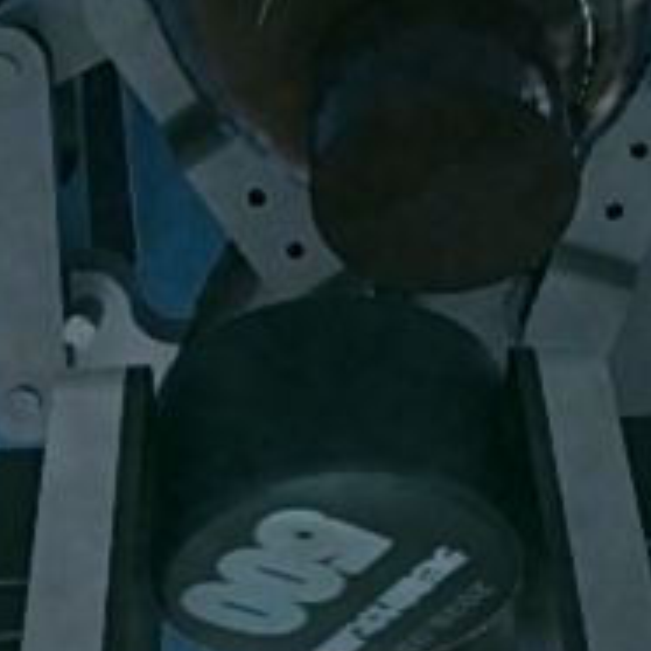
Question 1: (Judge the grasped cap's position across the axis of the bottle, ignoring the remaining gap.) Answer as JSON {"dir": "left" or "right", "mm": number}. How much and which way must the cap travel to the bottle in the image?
{"dir": "right", "mm": 10.8}

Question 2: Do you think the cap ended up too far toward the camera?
No

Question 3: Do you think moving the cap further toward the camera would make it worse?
No

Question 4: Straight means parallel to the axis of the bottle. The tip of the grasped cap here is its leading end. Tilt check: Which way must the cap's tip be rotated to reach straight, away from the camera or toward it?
The tip must be rotated 8.0° away from the camera.

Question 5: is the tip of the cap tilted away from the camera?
no

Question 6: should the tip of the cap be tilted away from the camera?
yes
